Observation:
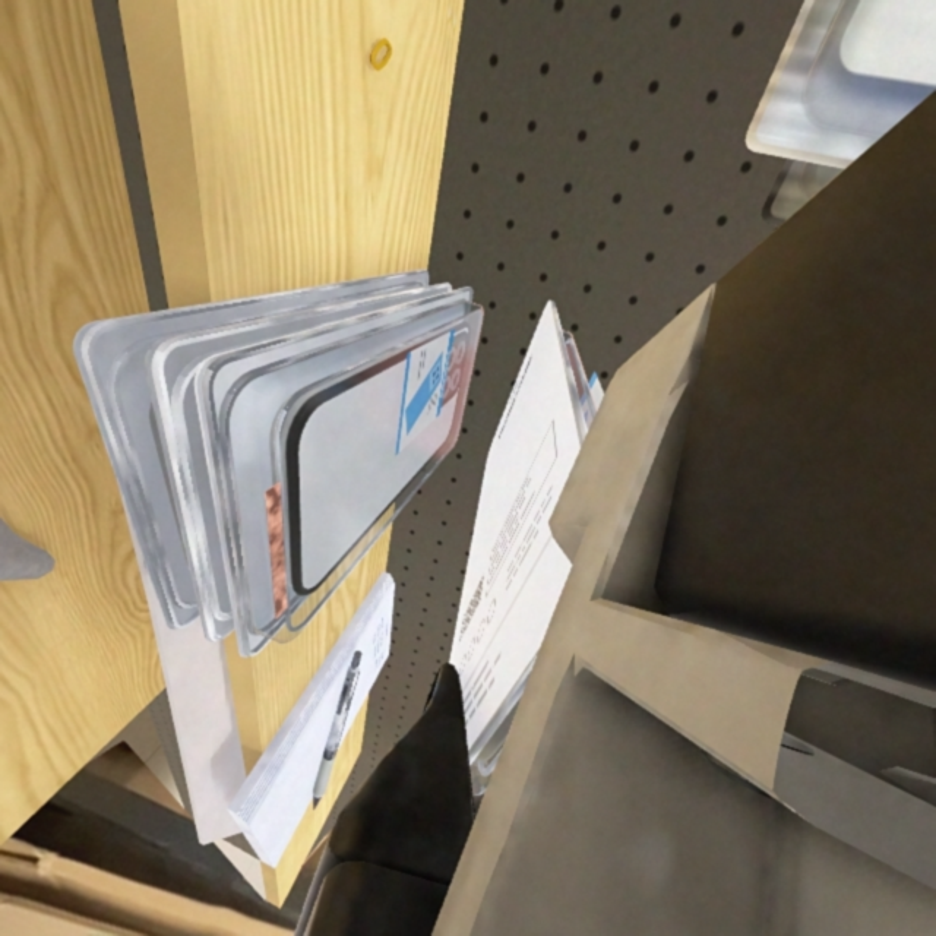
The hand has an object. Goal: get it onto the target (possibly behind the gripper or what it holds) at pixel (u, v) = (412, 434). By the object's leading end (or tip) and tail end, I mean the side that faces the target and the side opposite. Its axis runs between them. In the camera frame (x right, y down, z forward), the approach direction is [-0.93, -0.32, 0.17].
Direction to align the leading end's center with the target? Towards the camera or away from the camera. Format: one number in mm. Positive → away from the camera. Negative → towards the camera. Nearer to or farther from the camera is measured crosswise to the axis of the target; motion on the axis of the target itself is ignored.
9.7

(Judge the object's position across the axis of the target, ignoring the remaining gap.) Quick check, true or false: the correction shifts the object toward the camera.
False

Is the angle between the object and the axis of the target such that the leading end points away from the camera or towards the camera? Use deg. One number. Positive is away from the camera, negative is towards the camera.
-12

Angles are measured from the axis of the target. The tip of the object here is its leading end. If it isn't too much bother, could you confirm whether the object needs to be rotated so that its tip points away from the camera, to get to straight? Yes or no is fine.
Yes
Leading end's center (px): [506, 468]
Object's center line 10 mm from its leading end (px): [529, 476]
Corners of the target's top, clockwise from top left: [258, 407], [487, 304], [458, 443], [279, 663]
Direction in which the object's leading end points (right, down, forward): [-0.95, -0.32, -0.05]
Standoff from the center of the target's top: 46.3 mm
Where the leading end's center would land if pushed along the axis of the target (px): [404, 433]
